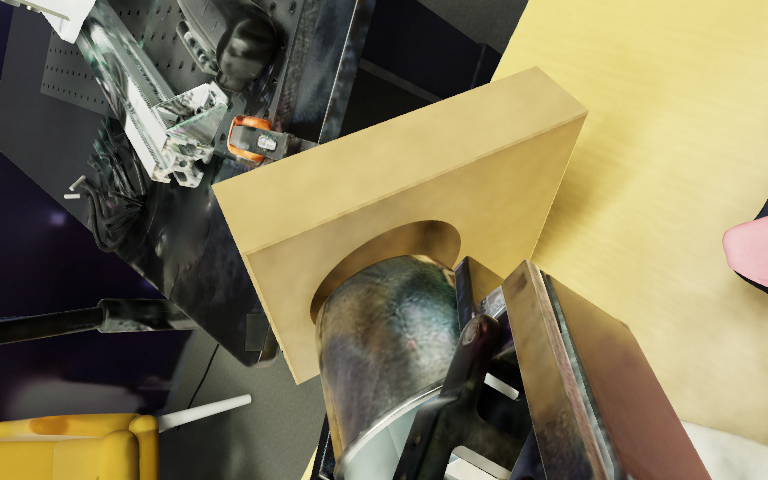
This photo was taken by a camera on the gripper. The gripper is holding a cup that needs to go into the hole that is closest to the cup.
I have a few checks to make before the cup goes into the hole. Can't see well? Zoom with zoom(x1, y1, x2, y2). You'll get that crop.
zoom(140, 110, 510, 480)
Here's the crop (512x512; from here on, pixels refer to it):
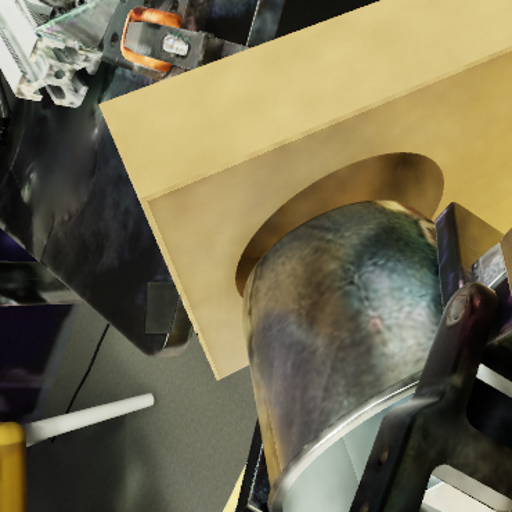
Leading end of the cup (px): (336, 265)
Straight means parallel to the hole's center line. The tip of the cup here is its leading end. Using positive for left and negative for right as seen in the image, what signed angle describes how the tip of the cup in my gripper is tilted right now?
-3.5°
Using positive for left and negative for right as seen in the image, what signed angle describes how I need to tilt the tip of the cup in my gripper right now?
3.5°
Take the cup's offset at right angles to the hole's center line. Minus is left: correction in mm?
6.3 mm
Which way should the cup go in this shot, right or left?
It should go right.
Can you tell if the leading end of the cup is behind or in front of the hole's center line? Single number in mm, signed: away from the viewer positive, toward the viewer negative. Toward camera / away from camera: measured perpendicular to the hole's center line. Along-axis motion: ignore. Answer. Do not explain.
1.3
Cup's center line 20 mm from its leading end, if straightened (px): (370, 323)
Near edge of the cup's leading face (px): (305, 217)
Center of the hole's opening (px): (344, 237)
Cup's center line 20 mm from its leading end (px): (365, 322)
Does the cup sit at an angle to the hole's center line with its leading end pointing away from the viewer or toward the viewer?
Away
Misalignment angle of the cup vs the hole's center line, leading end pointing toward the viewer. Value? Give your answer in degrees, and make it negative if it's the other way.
-5.4
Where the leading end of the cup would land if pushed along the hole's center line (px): (327, 250)
